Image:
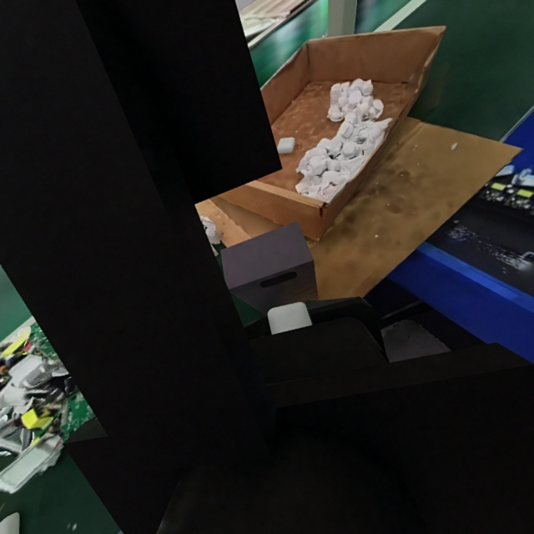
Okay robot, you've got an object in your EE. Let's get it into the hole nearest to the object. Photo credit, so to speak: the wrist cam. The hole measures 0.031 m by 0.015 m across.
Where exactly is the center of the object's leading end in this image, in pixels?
(285, 305)
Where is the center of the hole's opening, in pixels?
(278, 280)
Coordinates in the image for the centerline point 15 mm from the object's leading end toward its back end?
(290, 325)
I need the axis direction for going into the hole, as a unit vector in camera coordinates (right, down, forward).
[-0.23, -0.85, 0.47]
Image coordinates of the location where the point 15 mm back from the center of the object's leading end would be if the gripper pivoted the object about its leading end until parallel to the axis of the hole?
(290, 325)
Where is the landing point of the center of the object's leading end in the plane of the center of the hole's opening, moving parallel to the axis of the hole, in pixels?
(277, 281)
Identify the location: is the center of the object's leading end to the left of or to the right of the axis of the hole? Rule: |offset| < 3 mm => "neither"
neither
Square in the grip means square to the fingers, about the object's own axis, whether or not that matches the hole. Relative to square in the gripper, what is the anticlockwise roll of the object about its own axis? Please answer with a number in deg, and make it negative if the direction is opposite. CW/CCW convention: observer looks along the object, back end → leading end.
-21
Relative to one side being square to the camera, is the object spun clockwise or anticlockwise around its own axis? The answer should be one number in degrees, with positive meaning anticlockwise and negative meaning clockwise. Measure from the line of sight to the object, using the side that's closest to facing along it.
-14
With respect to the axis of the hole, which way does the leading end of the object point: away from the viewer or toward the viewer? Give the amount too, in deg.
toward, 1 degree
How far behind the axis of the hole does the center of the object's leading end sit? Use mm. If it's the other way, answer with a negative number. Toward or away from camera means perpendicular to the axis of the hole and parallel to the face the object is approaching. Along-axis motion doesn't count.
+2
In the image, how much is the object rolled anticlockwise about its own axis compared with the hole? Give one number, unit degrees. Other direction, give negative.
-20
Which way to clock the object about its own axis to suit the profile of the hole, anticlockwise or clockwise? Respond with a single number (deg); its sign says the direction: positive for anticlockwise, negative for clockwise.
+20
